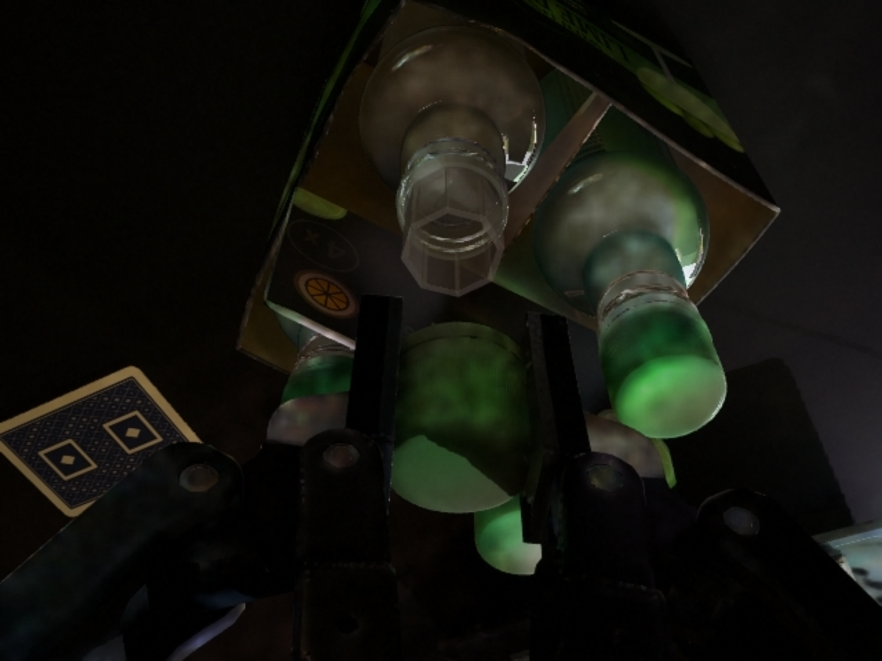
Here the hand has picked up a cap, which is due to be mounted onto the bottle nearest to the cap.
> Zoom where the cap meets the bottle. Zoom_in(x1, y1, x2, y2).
zoom_in(260, 50, 740, 530)
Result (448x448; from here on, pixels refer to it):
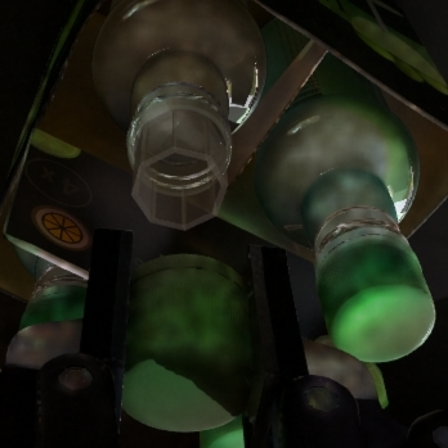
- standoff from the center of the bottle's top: 26.8 mm
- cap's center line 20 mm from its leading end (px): (184, 381)
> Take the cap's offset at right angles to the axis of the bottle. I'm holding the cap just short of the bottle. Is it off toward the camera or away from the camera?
It's off away from the camera.
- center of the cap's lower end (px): (184, 298)
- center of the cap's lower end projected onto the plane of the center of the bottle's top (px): (183, 225)
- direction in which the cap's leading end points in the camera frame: [0.02, -0.71, 0.71]
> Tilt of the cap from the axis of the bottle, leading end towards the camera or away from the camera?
towards
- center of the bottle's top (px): (179, 189)
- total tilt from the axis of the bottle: 10°
